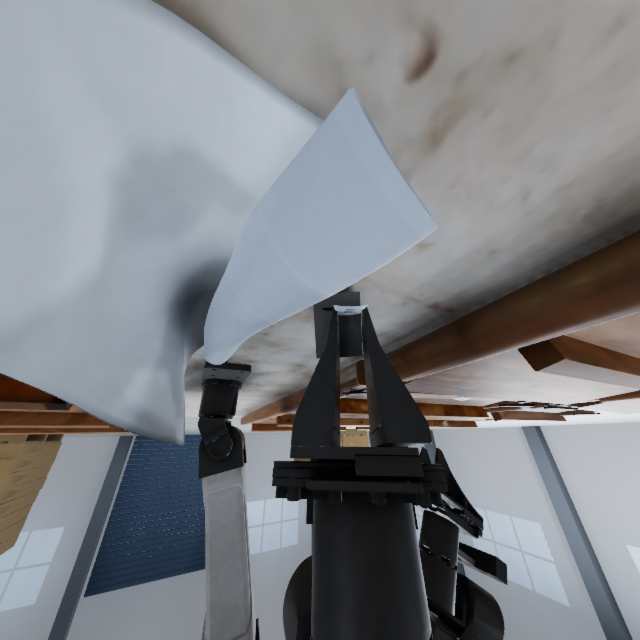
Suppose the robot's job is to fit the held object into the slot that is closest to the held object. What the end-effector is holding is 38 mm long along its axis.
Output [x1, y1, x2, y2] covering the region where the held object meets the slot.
[300, 270, 400, 370]
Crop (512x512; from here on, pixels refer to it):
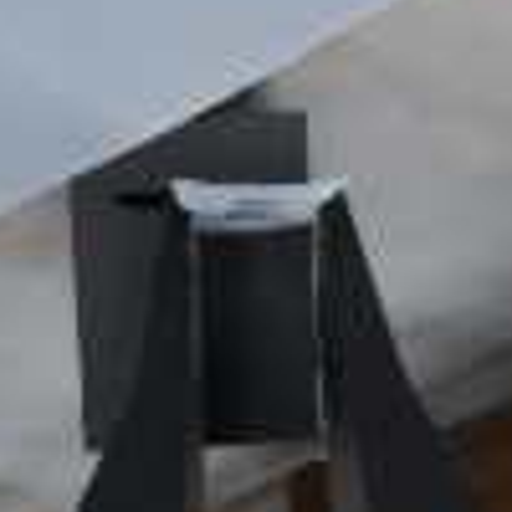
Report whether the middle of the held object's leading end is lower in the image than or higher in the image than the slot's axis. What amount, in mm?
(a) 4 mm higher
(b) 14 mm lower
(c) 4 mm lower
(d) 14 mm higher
c
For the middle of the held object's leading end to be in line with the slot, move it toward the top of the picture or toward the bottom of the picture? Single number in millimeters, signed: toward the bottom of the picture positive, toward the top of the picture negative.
-4
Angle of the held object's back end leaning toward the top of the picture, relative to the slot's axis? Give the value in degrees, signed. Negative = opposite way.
+9
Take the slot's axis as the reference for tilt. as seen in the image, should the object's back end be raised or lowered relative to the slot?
it should be lowered.
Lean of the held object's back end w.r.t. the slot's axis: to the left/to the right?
left
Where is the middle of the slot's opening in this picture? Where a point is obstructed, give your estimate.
(180, 199)
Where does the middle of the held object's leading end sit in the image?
(250, 227)
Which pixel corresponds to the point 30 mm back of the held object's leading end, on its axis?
(262, 195)
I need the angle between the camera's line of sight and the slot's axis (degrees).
2°
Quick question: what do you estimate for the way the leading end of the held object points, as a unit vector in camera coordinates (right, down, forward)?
[0.08, 0.10, 0.99]
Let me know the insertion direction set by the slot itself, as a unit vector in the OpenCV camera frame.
[0.04, -0.06, 1.00]
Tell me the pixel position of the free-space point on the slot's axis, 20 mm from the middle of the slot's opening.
(184, 202)
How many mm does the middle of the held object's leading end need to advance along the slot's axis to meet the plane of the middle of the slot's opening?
Unclear from nearly end-on: probably 0 to 13 mm. A look from the side would help.
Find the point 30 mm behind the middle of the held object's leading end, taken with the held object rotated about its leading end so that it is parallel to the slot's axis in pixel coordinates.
(274, 237)
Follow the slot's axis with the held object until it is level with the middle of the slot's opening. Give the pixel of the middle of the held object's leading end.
(249, 227)
